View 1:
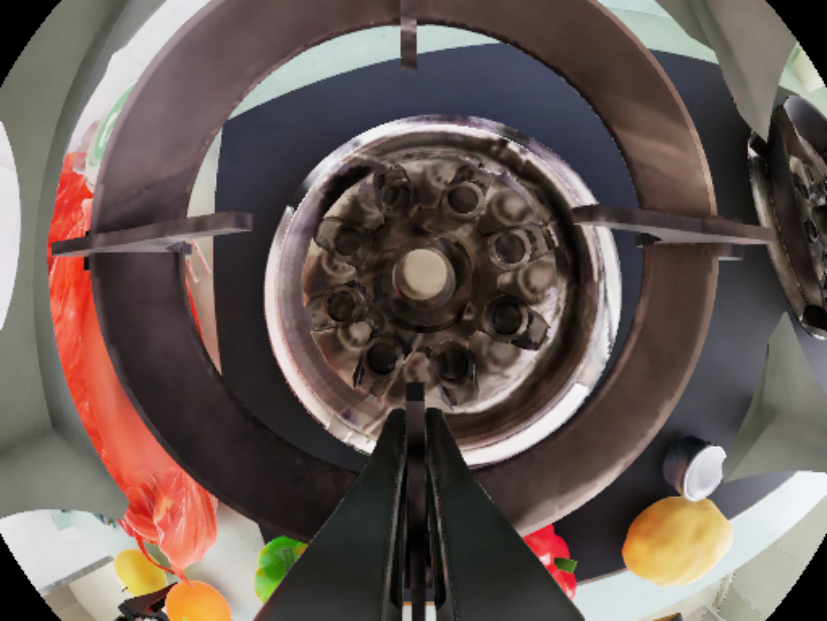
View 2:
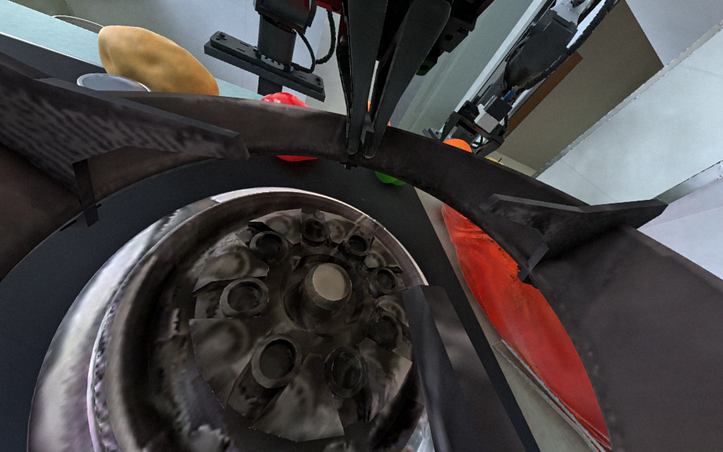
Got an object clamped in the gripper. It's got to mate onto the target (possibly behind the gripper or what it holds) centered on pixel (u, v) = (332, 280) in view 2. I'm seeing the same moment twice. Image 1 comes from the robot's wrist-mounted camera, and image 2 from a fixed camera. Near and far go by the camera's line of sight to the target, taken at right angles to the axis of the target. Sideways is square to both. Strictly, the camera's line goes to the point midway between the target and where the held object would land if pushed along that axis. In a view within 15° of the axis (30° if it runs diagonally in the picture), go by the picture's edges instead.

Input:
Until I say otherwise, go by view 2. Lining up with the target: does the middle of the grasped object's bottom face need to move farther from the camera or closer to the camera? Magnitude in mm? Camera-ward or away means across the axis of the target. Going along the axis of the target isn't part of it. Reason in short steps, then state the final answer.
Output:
View 2: bottom at (352, 260), target at (332, 280)
View 1: bottom at (412, 233), target at (420, 274)
Let g be the gap along the axis, d the offset away from view 2's camera, and s the offset to the right in view 2
s ≈ 2.4 mm
In view 2 it looks 13.5 mm out along the axis: 0.54 g + 0.84 d - 0.01 s = 13.5
In view 1 it looks 7.5 mm across the axis (right is positive): -0.92 d - 0.39 s = 7.5
Solving: g = 39.3 mm, d = -9.2 mm
So: 9.2 mm farther
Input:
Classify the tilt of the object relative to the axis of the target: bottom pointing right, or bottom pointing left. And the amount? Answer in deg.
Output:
12° right
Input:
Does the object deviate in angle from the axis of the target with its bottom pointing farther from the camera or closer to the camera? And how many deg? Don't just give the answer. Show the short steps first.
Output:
If it were straight, the object would be seen about 40° from end-on
It's seen about 44° from end-on
Its upper end leans 44 - 40 = 4° farther from the camera, so its bottom points closer to the camera
So: 4° closer
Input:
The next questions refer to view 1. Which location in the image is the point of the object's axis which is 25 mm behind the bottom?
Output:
(412, 222)
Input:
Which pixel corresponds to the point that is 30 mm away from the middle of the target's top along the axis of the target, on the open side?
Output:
(410, 261)
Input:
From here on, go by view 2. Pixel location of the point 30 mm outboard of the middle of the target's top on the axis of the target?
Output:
(350, 256)
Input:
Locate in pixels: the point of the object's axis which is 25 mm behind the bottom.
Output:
(367, 221)
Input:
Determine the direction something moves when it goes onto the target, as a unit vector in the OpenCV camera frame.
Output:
[-0.42, 0.62, 0.66]
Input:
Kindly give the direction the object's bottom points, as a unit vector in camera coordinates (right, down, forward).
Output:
[-0.27, 0.76, 0.59]
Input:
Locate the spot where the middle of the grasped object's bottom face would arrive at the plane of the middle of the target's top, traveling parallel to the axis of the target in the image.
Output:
(327, 293)
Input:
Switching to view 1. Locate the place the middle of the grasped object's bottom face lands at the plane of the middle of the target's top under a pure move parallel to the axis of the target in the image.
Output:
(425, 256)
